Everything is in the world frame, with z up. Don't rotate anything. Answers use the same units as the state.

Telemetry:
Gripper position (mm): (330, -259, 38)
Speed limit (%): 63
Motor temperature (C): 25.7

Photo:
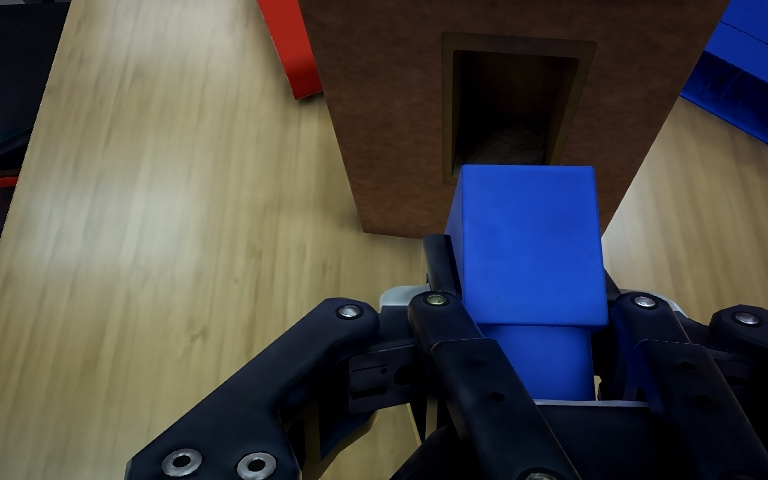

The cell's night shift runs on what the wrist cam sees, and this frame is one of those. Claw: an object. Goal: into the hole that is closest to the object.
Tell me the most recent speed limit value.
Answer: 63%
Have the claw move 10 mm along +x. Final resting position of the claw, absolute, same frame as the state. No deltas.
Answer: (340, -259, 38)
